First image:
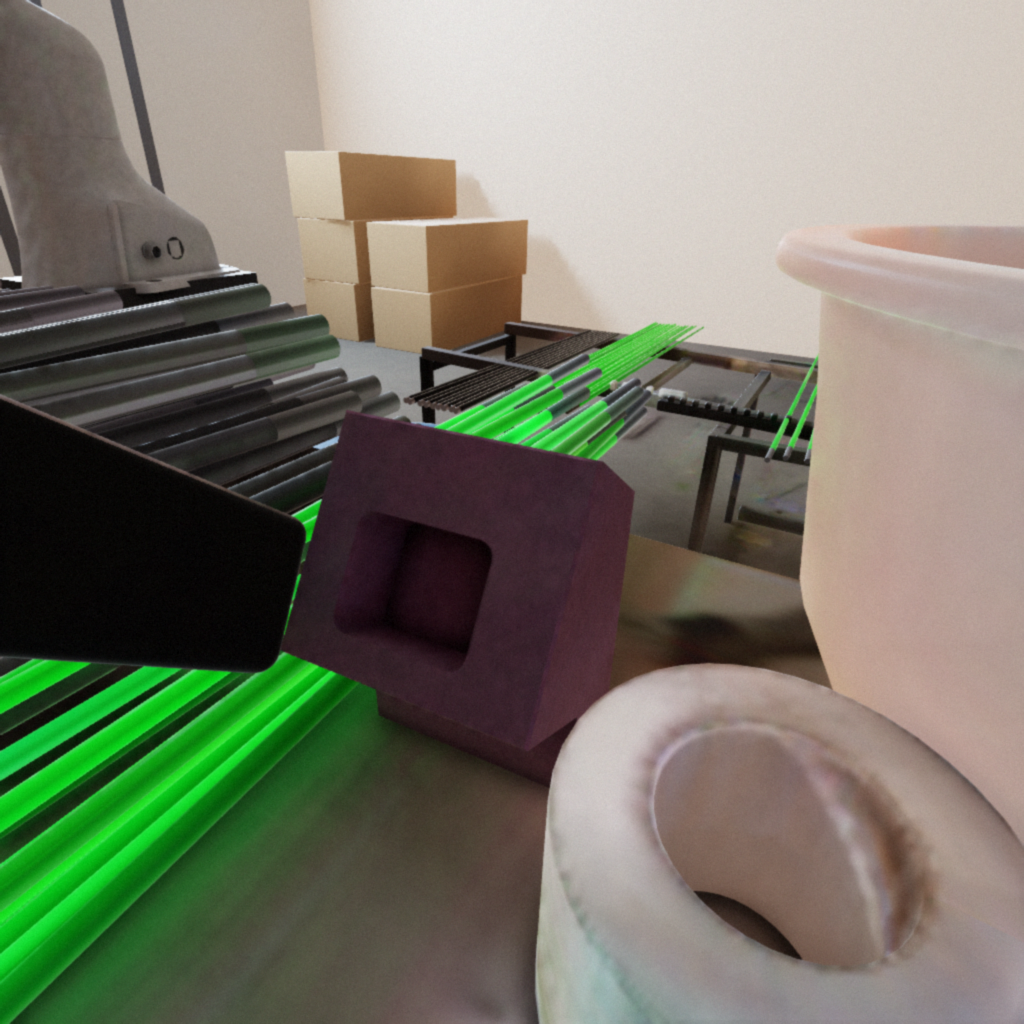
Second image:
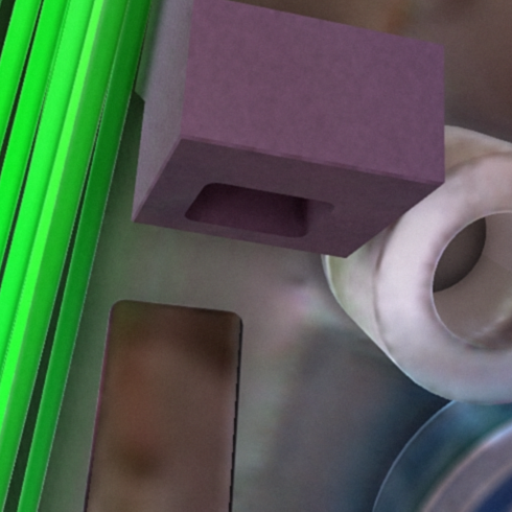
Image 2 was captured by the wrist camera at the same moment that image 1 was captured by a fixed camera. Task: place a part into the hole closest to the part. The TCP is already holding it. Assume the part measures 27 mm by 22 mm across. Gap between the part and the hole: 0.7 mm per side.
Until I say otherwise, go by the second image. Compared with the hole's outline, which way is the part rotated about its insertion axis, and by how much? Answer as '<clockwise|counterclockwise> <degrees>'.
counterclockwise 10

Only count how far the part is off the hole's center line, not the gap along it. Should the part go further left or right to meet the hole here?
right

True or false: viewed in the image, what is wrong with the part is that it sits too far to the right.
False

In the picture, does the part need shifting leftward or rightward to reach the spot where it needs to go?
It needs shifting rightward.

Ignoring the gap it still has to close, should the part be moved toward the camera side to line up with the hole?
Yes

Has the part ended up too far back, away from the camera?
Yes

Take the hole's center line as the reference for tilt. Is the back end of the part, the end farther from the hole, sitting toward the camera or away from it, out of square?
Toward the camera

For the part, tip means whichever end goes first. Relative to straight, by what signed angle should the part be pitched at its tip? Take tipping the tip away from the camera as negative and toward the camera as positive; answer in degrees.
+9°

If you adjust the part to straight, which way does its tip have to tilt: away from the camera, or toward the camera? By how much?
Toward the camera, 9 degrees
